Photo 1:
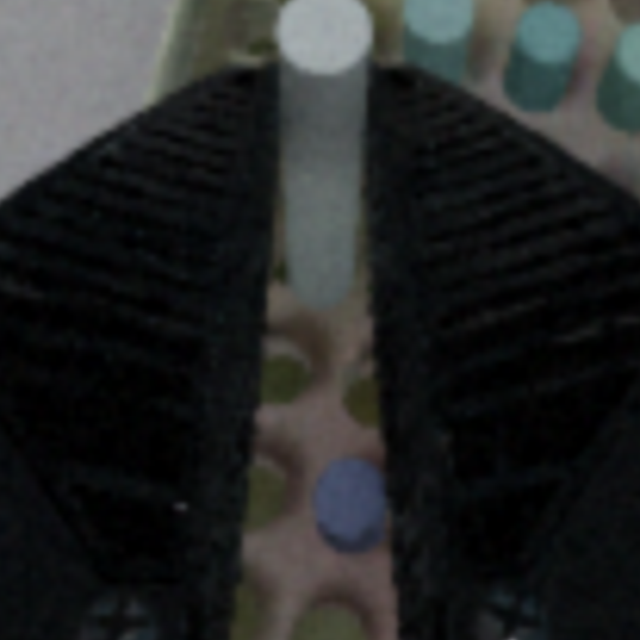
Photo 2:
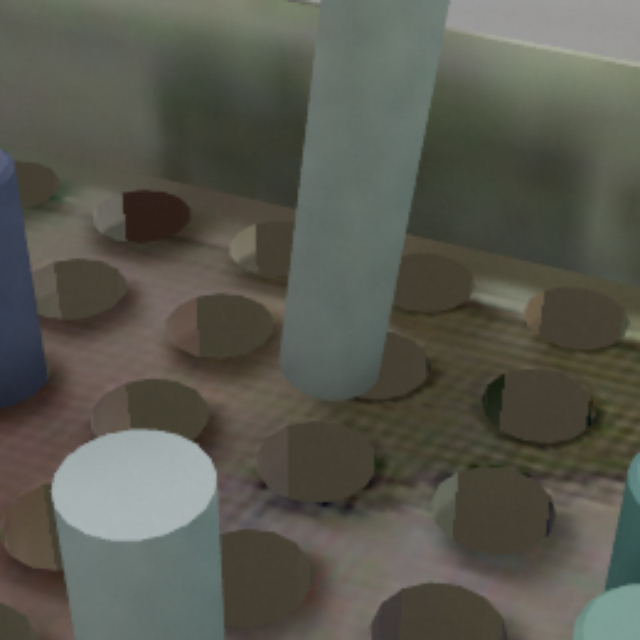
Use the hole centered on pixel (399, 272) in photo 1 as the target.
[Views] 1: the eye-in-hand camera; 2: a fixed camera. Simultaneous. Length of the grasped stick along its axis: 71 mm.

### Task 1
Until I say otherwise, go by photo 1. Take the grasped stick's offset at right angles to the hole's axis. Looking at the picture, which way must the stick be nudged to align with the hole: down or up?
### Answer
Up
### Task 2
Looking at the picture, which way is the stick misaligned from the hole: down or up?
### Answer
Down
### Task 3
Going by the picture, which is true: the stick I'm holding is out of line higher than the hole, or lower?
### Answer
lower
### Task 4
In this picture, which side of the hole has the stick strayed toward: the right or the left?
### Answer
It has strayed toward the left.
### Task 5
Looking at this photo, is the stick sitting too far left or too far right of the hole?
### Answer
It's sitting too far left.
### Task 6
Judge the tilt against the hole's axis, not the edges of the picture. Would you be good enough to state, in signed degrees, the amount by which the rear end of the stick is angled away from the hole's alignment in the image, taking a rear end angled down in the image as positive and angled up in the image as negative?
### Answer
-6°
